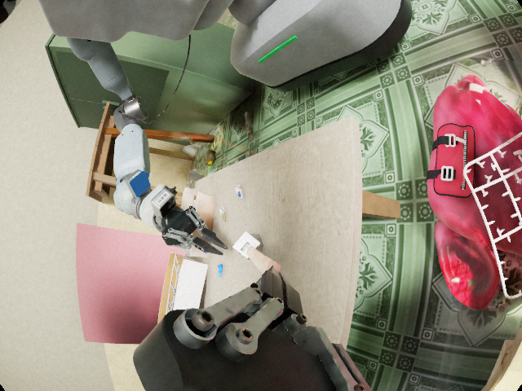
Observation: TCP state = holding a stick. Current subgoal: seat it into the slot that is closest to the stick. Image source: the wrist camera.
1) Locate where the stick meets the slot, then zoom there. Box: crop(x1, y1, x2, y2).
crop(210, 200, 310, 300)
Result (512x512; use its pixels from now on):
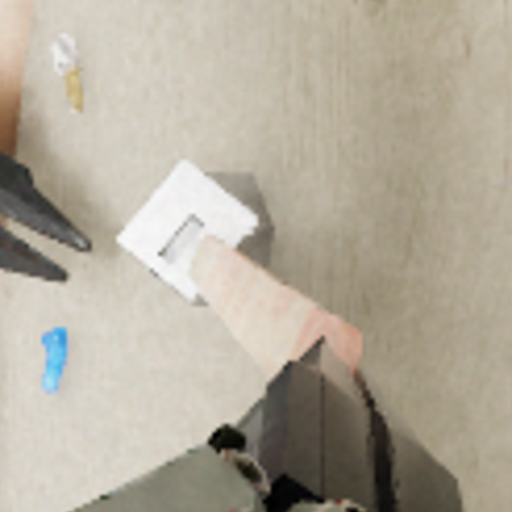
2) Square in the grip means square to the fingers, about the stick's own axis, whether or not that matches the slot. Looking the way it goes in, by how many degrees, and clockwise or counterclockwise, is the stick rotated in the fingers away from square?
It's rotated 14° counterclockwise away from square.
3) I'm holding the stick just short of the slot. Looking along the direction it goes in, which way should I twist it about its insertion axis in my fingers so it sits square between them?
Clockwise
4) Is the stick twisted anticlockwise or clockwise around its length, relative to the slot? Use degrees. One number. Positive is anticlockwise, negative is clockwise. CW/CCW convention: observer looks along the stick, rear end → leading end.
16
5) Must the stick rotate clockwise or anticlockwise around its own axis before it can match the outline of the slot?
clockwise
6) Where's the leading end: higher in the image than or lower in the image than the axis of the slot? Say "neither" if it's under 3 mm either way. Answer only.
lower
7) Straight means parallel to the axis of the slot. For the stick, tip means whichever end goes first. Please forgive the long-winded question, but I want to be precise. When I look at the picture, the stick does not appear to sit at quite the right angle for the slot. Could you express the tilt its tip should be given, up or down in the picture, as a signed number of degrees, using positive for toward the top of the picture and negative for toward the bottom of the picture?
-12°
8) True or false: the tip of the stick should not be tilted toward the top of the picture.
True
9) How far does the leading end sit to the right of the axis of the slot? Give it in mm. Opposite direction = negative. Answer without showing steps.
5.8
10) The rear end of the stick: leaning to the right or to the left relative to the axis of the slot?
right
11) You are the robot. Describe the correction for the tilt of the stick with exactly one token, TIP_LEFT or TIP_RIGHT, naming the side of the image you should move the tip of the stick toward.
TIP_RIGHT
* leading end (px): (201, 255)
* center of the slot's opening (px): (181, 239)
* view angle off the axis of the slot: 7°
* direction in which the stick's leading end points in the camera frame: [-0.15, 0.15, 0.98]
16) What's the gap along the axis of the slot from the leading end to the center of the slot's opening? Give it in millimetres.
Hard to tell from nearly end-on: probably 0 to 8 mm. A side view would settle it.
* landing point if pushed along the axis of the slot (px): (201, 256)
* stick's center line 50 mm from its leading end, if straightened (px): (202, 233)
